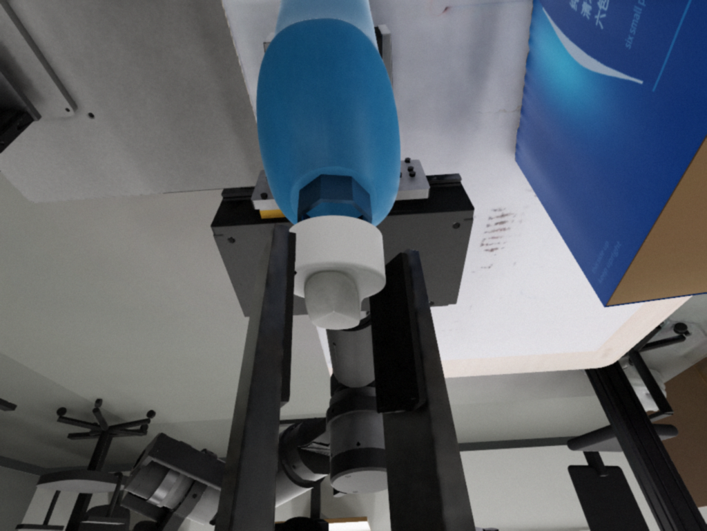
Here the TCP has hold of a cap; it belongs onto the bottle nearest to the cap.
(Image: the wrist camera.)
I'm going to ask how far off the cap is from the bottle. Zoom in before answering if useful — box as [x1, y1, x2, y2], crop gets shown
[250, 190, 440, 380]
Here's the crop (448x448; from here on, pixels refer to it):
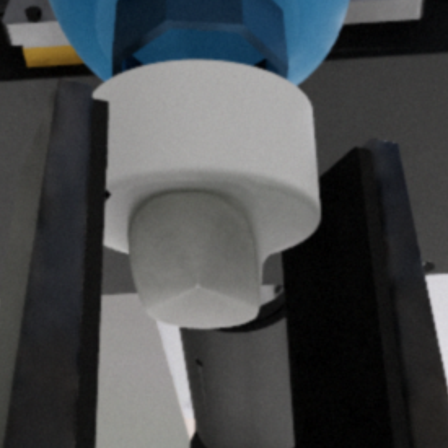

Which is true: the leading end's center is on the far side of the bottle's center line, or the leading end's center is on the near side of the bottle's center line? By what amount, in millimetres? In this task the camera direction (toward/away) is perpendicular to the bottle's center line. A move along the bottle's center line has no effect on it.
0.1 mm to the far side

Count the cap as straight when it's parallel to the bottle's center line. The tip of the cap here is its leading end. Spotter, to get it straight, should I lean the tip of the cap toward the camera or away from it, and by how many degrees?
Away from the camera, 16°

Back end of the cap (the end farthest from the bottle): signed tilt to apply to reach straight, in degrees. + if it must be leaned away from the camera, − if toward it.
-16°

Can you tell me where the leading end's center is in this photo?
[200, 118]

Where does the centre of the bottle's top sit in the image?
[198, 88]

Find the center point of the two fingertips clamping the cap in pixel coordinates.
[206, 165]

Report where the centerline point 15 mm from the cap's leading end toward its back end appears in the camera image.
[199, 219]

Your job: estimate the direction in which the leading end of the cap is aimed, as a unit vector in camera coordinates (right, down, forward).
[-0.01, -0.92, 0.40]

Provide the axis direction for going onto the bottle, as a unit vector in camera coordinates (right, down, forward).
[-0.04, -0.77, 0.64]

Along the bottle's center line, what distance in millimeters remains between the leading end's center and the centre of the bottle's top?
5.9 mm

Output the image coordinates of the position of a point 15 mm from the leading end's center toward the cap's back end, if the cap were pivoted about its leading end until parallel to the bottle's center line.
[201, 203]

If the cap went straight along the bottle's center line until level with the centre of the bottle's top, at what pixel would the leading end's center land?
[199, 89]

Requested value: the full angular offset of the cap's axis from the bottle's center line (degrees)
16
